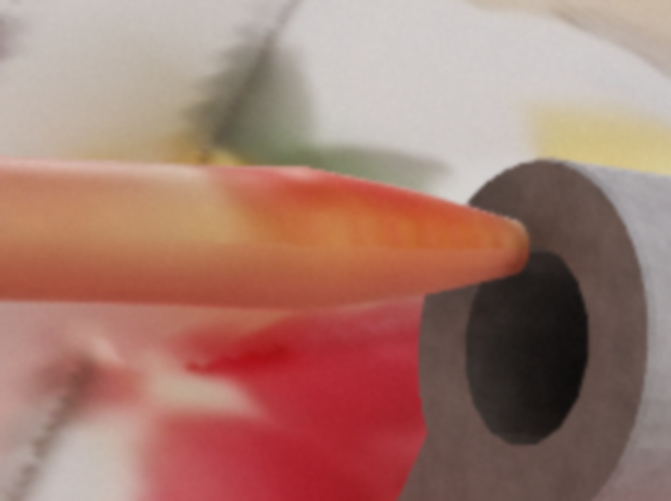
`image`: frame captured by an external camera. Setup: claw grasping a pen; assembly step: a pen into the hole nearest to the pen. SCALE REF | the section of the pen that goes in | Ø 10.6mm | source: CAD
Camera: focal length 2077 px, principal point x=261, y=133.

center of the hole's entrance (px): x=524, y=345
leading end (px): x=512, y=247
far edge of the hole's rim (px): x=464, y=336
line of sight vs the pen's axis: 51.3°
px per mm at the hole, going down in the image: 12.8
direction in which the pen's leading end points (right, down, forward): [0.85, 0.06, 0.53]
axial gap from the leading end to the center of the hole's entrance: 1.3 mm
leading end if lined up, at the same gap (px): x=511, y=343
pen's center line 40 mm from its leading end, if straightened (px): x=48, y=192
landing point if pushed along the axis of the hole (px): x=524, y=249
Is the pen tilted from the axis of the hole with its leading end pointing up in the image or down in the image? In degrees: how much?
up, 3.8°
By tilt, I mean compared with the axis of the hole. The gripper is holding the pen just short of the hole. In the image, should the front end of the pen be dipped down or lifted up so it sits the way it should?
down
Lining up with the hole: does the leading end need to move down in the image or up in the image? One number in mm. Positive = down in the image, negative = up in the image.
7.5
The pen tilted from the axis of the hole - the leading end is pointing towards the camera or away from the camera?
away
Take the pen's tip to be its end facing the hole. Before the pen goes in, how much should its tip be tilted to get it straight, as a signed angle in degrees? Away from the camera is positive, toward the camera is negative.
-1.7°
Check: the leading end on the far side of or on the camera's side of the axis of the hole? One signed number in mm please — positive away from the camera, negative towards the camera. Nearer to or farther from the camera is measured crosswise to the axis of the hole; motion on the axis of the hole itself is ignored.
1.1
